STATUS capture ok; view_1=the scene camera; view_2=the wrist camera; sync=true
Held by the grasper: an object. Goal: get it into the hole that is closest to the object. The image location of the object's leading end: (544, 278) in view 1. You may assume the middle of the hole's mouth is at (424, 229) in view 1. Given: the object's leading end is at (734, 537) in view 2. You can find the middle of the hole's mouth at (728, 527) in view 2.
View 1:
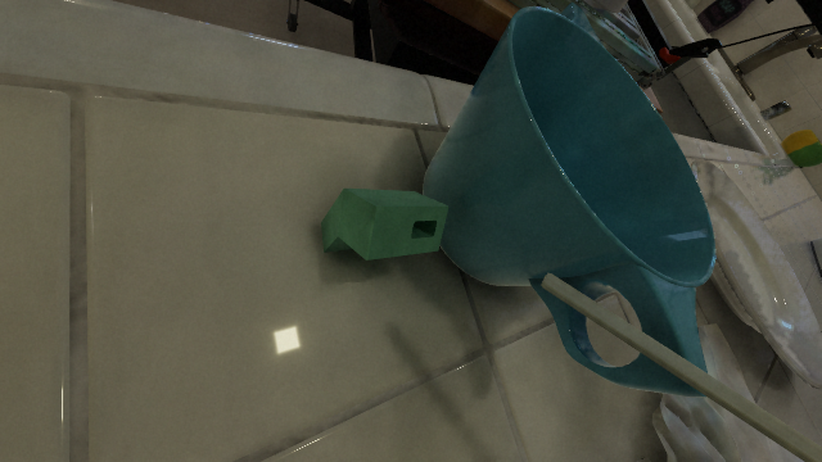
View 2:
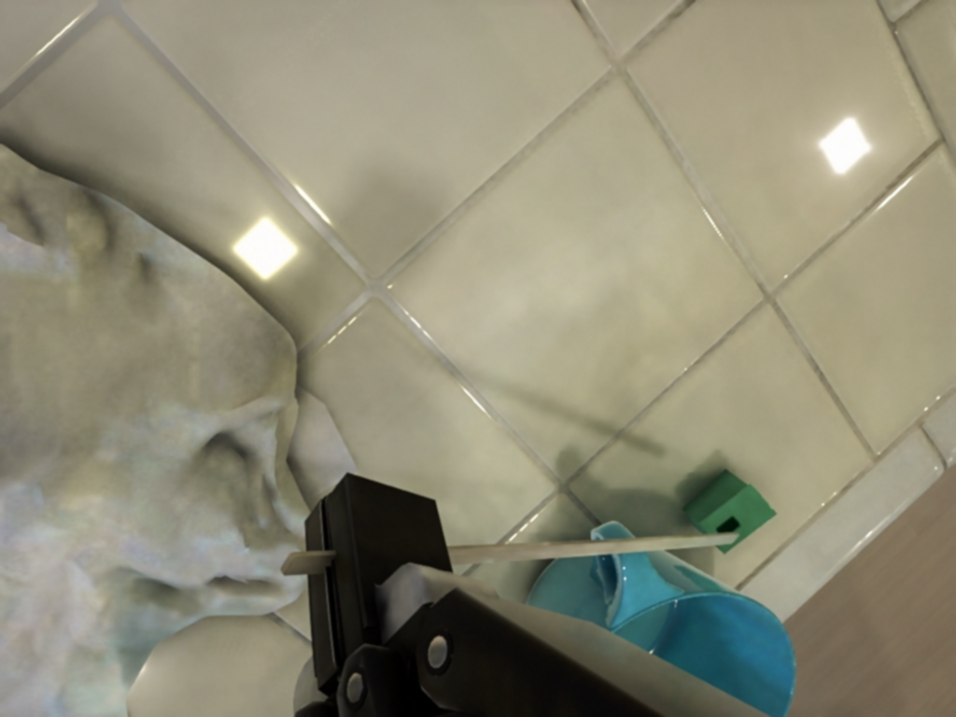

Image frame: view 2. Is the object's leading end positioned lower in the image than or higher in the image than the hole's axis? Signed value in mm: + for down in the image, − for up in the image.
+2.9
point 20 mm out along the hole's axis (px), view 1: (479, 259)
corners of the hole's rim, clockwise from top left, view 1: (414, 221), (437, 220), (433, 236), (410, 238)
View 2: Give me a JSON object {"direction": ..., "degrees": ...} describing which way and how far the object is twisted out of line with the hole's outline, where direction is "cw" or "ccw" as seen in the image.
{"direction": "ccw", "degrees": 9}
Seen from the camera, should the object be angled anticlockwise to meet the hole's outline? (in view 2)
No
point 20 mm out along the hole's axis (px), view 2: (731, 528)
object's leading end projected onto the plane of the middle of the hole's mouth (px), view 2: (729, 535)
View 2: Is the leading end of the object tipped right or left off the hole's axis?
right
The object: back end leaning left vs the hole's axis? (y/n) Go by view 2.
yes
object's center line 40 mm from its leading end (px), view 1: (780, 434)
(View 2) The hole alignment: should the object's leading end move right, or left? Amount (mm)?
left, 0.3 mm
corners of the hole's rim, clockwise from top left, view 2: (714, 529), (733, 514), (742, 525), (723, 539)
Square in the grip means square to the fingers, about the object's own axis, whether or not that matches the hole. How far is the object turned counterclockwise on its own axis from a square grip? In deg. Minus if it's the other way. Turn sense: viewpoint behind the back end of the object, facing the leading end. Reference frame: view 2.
+8
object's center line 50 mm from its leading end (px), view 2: (661, 542)
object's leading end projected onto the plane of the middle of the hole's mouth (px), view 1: (430, 220)
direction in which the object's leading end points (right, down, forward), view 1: [-0.77, -0.55, 0.32]
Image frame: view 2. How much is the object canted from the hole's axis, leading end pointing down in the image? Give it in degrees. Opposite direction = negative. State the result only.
0
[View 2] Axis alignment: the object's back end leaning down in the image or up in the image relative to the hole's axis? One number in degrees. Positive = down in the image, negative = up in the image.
0
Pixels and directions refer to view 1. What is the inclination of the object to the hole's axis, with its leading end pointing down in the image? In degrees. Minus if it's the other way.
-7
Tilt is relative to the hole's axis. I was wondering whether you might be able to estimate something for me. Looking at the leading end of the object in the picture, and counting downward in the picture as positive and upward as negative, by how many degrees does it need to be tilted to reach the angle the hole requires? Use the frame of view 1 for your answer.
+7°
